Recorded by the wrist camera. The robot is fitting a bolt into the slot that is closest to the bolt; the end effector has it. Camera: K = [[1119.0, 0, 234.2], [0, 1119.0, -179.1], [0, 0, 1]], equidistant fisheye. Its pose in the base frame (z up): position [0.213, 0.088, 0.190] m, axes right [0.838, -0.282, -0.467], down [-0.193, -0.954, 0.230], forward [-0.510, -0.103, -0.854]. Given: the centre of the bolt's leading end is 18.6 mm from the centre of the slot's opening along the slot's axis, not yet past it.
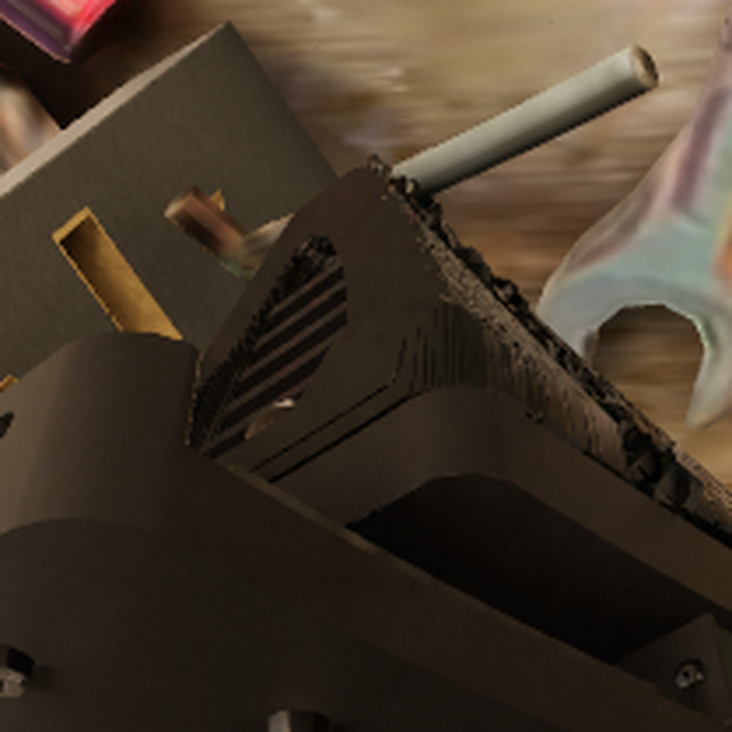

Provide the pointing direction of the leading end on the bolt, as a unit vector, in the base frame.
[-0.91, -0.39, -0.12]

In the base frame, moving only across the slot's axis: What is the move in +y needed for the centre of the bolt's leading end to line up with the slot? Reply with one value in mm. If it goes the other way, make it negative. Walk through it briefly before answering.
Move down in the image ≈ -0.2 mm, along [0.34, -0.89, 0.32]
Move away from the camera ≈ -7.3 mm, along [0.11, -0.29, -0.95]
y: -0.2 × -0.89 + -7.3 × -0.29 = 2.3 mm
Answer: 2.3

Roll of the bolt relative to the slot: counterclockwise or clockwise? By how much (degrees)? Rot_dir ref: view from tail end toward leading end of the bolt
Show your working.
Across its leading end, its midline runs from (167, 206) to (292, 310)
Matched to the slot, that would run from (179, 192) to (282, 325)
So it's rolled about 15° counterclockwise
Answer: Counterclockwise, 15 deg

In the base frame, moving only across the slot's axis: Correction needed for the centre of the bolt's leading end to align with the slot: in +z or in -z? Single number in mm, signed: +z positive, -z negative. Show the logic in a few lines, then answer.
Move down in the image ≈ -0.2 mm, along [0.34, -0.89, 0.32]
Move away from the camera ≈ -7.3 mm, along [0.11, -0.29, -0.95]
z: -0.2 × 0.32 + -7.3 × -0.95 = 6.9 mm
Answer: 6.9

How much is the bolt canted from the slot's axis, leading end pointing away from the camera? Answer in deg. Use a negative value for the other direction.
7

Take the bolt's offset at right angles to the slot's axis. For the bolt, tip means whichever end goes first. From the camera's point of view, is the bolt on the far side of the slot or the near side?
The far side

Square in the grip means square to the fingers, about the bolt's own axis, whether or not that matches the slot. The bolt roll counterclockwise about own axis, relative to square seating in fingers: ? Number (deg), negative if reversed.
-4

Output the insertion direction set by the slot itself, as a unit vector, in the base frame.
[-0.93, -0.36, 0.00]
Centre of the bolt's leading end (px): (231, 260)
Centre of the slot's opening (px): (126, 300)
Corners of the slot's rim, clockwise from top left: (57, 241), (89, 214), (192, 354), (164, 385)
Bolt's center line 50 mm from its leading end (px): (459, 159)
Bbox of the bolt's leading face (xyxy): [160, 194, 297, 322]
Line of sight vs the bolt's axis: 40 deg
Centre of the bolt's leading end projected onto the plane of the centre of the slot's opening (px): (156, 290)
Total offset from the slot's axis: 7.3 mm
